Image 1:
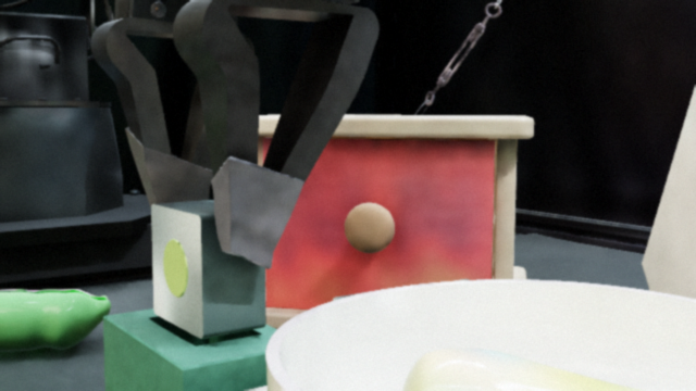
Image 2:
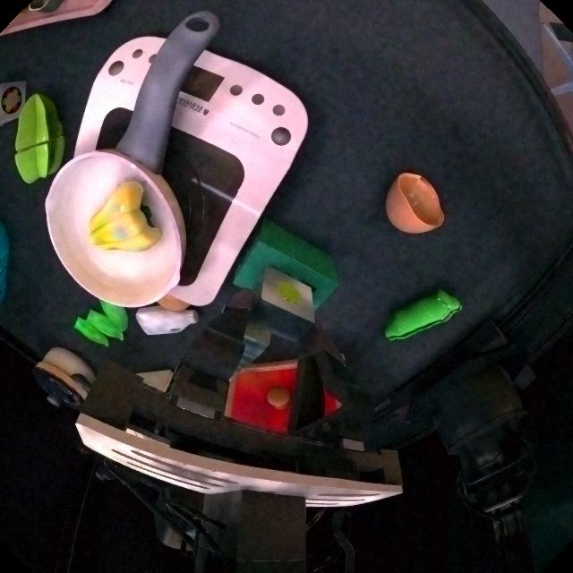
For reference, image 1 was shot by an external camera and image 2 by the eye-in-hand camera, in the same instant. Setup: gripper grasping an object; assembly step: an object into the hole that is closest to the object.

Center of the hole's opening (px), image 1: (202, 325)
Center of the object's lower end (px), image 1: (208, 320)
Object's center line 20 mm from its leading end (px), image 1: (206, 260)
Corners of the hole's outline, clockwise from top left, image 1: (146, 318), (209, 308), (263, 333), (194, 346)
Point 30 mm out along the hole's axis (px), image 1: (201, 235)
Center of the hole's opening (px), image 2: (286, 287)
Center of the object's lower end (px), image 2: (281, 286)
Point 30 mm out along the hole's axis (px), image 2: (286, 315)
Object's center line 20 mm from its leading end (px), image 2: (280, 304)
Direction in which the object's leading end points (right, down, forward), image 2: [0.01, -0.59, 0.81]
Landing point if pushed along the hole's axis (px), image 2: (281, 284)
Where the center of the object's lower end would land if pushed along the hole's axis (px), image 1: (208, 329)
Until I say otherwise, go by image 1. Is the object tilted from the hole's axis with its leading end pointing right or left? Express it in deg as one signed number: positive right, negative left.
0
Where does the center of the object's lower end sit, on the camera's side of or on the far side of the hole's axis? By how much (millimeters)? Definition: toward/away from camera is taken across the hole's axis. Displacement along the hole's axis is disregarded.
4.4 mm to the camera's side
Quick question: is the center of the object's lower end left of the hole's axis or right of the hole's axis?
Right
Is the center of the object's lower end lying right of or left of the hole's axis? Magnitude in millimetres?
1.7 mm right
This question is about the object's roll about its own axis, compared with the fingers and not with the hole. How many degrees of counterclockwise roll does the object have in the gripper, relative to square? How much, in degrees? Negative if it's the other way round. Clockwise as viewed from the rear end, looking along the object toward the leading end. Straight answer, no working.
2
